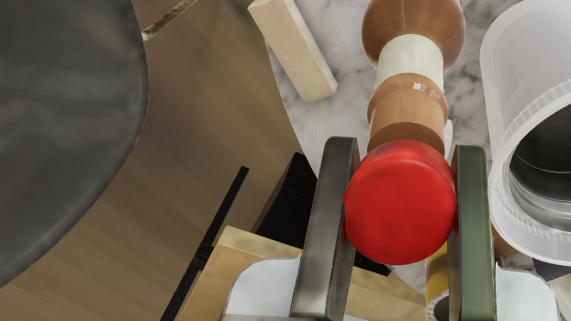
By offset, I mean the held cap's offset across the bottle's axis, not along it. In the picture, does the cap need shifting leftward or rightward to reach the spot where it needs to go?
It needs shifting rightward.
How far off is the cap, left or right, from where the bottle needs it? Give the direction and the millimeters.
0.6 mm left
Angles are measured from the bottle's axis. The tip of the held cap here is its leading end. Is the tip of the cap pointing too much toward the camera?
No
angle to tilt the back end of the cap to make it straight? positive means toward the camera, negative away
-19.6°
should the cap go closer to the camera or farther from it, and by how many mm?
farther from the camera, 5.7 mm
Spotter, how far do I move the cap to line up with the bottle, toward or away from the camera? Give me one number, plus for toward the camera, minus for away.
-5.7 mm
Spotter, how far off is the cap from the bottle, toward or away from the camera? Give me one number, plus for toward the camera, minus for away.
+5.7 mm
